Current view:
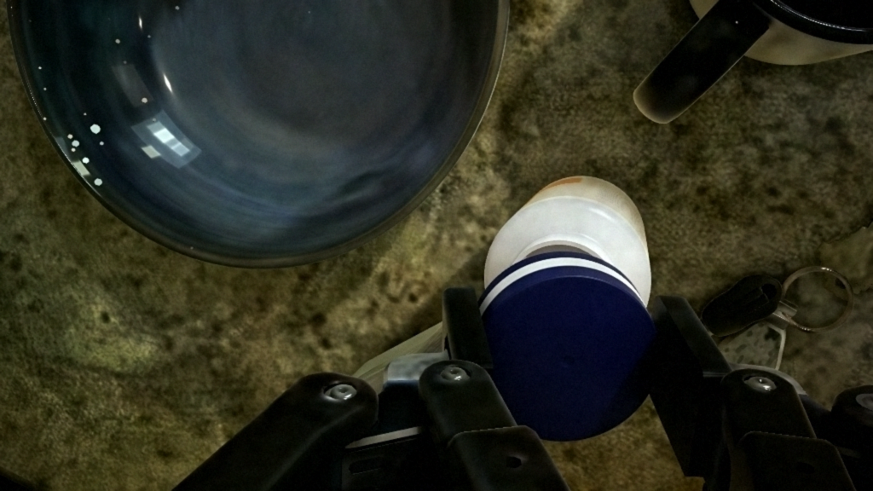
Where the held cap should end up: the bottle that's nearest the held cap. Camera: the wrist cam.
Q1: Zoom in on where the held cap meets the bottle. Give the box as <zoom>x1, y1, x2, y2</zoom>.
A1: <zoom>390, 150, 720, 480</zoom>
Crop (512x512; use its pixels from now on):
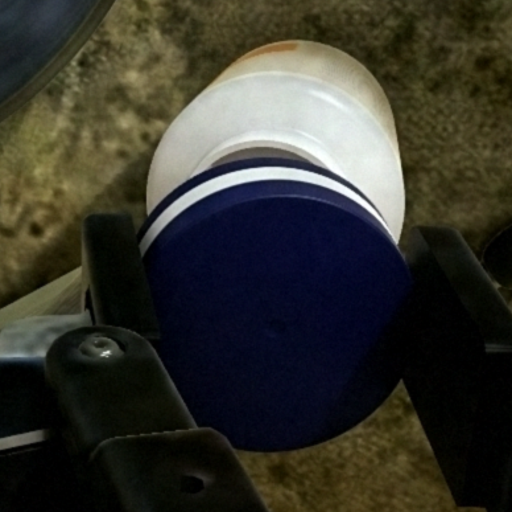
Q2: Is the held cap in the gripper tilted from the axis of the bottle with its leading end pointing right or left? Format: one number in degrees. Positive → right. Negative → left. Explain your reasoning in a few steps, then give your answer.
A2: Leading end at [260, 286]
10 mm back along its center line: [271, 317]
If it were straight, that would be at [254, 306]
The difference has a component of 17.1 px right
At about 7.35 px/mm, that's 17.1 / 7.35 = 2.3 mm
Its tail end leans asin(2.3 / 10) = 13° that way, so its leading end points left
Answer: -13
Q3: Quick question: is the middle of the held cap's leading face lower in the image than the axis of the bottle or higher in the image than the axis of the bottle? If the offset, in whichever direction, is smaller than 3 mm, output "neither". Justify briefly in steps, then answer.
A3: Leading end at [260, 286], bottle at [263, 227]
Gap along the axis ≈ 40.0 mm
Pushed straight on, it lands at [279, 223]
Its miss has a component of 5.2 px up in the image
Scale that way ≈ 5.48 px/mm
Offset = 5.2 / 5.48 = 0.9 mm
Answer: neither
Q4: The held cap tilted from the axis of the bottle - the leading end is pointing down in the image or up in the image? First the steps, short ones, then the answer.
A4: Leading end at [260, 286]
10 mm back along its center line: [271, 317]
If it were straight, that would be at [254, 306]
The difference has a component of 10.4 px down in the image
At about 7.0 px/mm, that's 10.4 / 7.0 = 1.5 mm
Its tail end leans asin(1.5 / 10) = 9° that way, so its leading end points up in the image
Answer: up
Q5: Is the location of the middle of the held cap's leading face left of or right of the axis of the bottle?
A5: right
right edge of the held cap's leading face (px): [398, 281]
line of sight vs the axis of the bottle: 14°
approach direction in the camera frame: [0.24, -0.17, 0.96]
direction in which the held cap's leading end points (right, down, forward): [0.00, -0.32, 0.95]
